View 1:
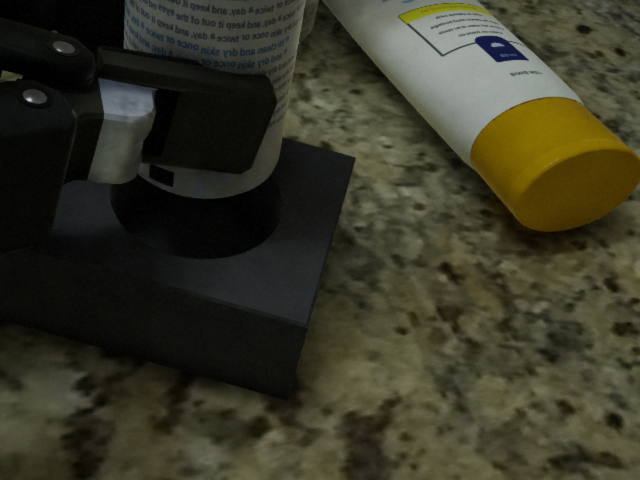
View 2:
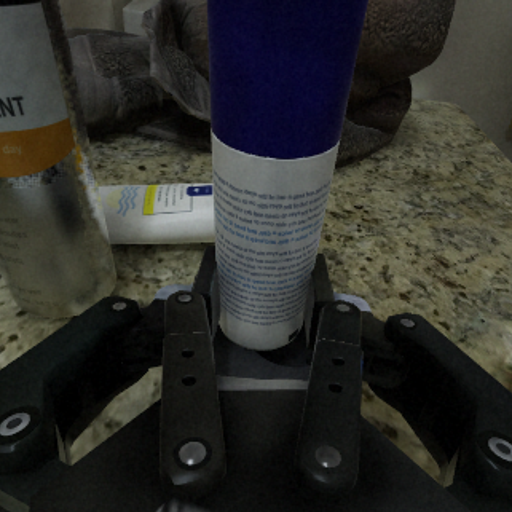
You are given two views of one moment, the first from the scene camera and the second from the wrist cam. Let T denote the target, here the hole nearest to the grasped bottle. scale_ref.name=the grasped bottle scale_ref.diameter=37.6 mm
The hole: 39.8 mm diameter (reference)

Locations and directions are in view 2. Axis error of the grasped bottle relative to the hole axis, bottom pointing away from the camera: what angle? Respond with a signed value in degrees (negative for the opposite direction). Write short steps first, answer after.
If it were straight, the grasped bottle would be seen about 43° from end-on
It's seen about 42° from end-on
Its upper end leans 43 - 42 = 1° toward the camera, so its bottom points away from the camera
Final answer: 1

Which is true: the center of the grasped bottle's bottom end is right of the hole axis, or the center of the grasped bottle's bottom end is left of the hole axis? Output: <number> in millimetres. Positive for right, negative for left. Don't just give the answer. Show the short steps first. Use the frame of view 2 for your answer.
Bottom at [260, 320], hole at [289, 330]
Gap along the axis ≈ 0.9 mm
Pushed straight in, it lands at [259, 322]
Its miss has a component of 30.3 px left
Scale that way ≈ 2.24 px/mm
Offset = 30.3 / 2.24 = 13.5 mm
Final answer: -13.5

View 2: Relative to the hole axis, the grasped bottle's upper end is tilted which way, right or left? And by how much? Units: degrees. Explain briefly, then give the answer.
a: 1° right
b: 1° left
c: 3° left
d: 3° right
Bottom at [260, 320]
50 mm back along its center line: [267, 225]
If it were straight, that would be at [275, 226]
The difference has a component of 7.7 px left
At about 2.82 px/mm, that's 7.7 / 2.82 = 2.7 mm
Its upper end leans asin(2.7 / 50) = 3° that way, so its bottom points right
Final answer: c

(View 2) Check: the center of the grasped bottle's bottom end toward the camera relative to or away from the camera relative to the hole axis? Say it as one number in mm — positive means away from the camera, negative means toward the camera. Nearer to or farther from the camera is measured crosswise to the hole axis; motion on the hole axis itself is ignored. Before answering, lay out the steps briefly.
View 2: bottom at [260, 320], hole at [289, 330]
View 1: bottom at [200, 155], hole at [198, 196]
Let g be the gap along the axis, d the offset away from view 2's camera, and s the offset to the right in view 2
s ≈ -13.5 mm
In view 2 it looks 0.9 mm out along the axis: 0.67 g + 0.74 d + 0.04 s = 0.9
In view 1 it looks -0.6 mm across the axis (right is positive): 0.99 d + 0.13 s = -0.6
Solving: g = 0.9 mm, d = 1.2 mm
Final answer: 1.2

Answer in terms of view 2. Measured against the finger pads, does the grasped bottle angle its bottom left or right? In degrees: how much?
0°
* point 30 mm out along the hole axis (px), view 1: [210, 91]
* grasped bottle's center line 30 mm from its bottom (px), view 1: [211, 47]
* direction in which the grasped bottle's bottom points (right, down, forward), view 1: [-0.16, 0.74, 0.66]
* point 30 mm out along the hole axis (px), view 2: [301, 280]
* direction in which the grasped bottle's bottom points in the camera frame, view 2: [-0.06, 0.67, 0.74]
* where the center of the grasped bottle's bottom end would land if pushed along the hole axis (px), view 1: [200, 158]

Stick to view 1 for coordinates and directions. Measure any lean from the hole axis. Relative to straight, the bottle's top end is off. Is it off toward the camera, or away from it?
away

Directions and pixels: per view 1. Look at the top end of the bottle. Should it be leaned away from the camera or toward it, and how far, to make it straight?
Toward the camera, 3 degrees
